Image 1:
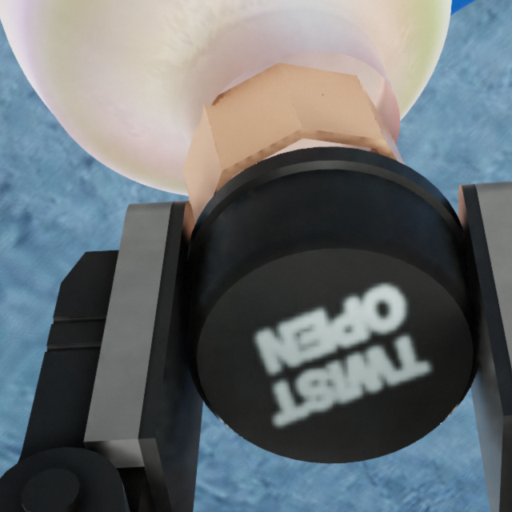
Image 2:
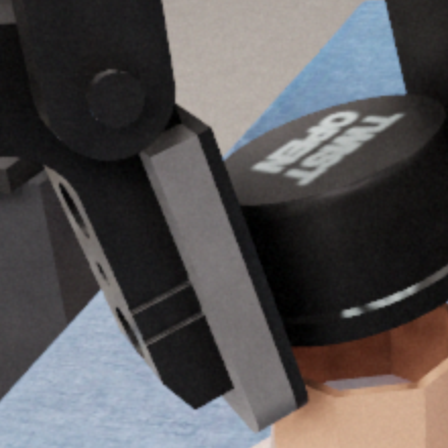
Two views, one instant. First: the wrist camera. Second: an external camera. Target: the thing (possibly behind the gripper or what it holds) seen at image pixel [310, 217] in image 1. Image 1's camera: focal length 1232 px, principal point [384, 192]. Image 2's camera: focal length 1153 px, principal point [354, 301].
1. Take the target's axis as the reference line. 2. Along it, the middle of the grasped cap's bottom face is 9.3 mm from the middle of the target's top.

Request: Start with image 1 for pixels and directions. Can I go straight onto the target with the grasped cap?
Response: No. Swing the grasped cap's back end 10 degrees right and 11 degrees to the far side, pivoting on its leading end. Then push it straight on.
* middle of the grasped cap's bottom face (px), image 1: [328, 268]
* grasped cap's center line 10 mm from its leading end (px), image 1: [330, 320]
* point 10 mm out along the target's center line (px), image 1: [328, 272]
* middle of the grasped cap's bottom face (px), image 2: [364, 272]
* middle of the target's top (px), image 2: [366, 337]
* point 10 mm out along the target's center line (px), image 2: [362, 267]
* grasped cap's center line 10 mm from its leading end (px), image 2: [339, 200]
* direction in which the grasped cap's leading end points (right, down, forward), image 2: [0.30, 0.85, 0.44]
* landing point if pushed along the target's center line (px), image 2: [367, 337]
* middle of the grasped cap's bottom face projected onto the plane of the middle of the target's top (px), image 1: [311, 217]
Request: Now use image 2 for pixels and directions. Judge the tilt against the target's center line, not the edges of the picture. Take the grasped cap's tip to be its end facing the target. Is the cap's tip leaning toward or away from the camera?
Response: It's leaning toward the camera.
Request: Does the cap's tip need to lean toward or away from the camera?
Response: It needs to lean away from the camera.
